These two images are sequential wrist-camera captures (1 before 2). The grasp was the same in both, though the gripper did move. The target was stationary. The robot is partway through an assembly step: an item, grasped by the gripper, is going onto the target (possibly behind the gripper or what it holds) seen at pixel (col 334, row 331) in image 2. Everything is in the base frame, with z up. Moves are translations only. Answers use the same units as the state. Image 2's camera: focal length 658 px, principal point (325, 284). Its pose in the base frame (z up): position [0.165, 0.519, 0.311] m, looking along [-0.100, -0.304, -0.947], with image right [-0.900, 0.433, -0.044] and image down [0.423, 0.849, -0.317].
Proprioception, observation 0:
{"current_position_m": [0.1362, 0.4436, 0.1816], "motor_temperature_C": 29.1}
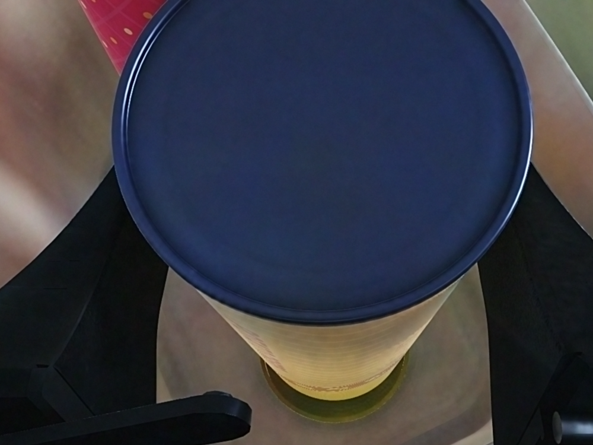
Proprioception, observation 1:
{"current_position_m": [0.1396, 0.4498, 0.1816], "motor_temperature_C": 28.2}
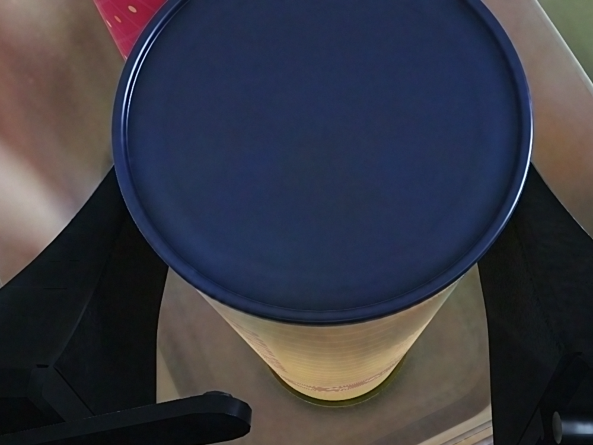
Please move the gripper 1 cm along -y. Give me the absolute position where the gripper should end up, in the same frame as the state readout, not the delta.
[0.1396, 0.4398, 0.1816]
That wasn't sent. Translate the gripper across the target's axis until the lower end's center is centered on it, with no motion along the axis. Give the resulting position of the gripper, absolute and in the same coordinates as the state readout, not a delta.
[0.1392, 0.4497, 0.1816]
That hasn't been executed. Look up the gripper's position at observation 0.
[0.1362, 0.4436, 0.1816]
